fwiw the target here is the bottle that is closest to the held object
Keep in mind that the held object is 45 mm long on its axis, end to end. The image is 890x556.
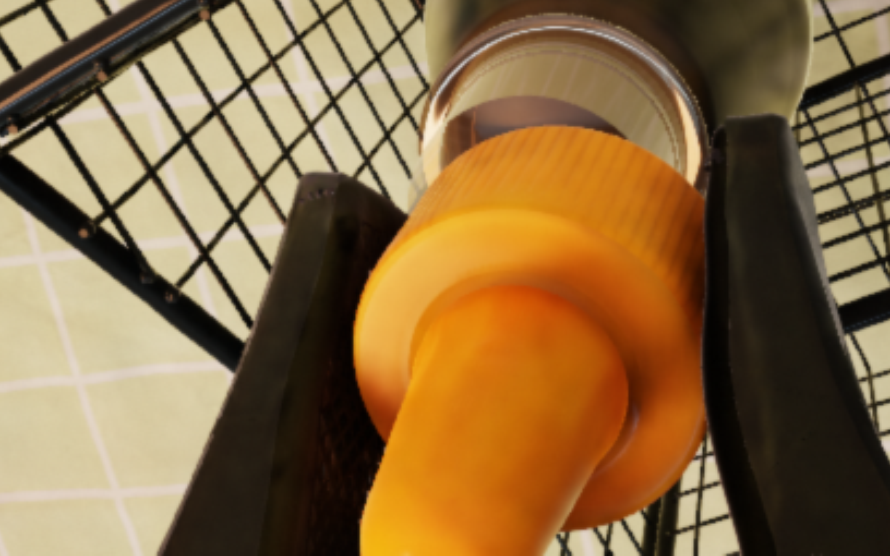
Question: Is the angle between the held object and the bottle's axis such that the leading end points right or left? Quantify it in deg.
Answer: 3 degrees right
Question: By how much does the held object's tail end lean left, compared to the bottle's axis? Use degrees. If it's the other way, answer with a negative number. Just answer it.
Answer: 3
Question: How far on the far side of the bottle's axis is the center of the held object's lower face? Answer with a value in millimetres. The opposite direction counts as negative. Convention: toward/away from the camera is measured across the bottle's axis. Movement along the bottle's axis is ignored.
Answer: 2
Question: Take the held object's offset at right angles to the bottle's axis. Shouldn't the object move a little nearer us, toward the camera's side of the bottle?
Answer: Yes
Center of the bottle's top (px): (555, 167)
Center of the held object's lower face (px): (568, 282)
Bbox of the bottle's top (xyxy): [439, 52, 677, 277]
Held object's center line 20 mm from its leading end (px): (518, 390)
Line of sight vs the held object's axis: 28 degrees
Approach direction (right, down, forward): [0.22, -0.32, 0.92]
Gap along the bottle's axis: 20 mm
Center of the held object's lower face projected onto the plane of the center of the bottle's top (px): (596, 201)
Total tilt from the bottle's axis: 3 degrees
